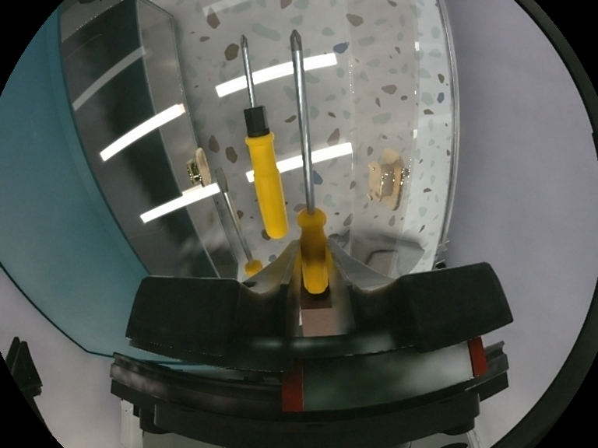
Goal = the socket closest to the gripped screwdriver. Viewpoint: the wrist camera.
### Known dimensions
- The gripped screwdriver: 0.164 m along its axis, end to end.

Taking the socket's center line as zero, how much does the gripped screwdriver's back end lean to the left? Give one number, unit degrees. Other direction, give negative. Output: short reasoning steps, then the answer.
Leading end at [316, 285]
50 mm back along its center line: [313, 236]
If it were straight, that would be at [314, 236]
The difference has a component of 1.6 px to the left
At about 1.61 px/mm, that's 1.6 / 1.61 = 1.0 mm
Its back end leans asin(1.0 / 50) = 1° that way, so its leading end points to the right
So: 1

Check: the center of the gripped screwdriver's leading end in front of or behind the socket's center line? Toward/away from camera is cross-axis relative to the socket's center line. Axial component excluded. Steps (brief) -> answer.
Leading end at [316, 285], socket at [318, 291]
Gap along the axis ≈ 4.9 mm
Pushed straight in, it lands at [316, 289]
Its miss has a component of 2.0 px away from the viewer
Scale that way ≈ 1.01 px/mm
Offset = 2.0 / 1.01 = 2.0 mm
So: Behind

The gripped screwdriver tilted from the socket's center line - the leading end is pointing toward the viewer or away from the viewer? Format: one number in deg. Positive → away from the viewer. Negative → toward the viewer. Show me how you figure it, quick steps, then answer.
Leading end at [316, 285]
50 mm back along its center line: [313, 236]
If it were straight, that would be at [314, 236]
The difference has a component of 0.4 px toward the viewer
At about 1.03 px/mm, that's 0.4 / 1.03 = 0.4 mm
Its back end leans asin(0.4 / 50) = 0° that way
So: 0

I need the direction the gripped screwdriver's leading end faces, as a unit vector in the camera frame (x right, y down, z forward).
[0.09, 0.80, 0.60]

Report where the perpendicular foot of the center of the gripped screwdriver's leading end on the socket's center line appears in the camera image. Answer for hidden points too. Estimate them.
[318, 287]
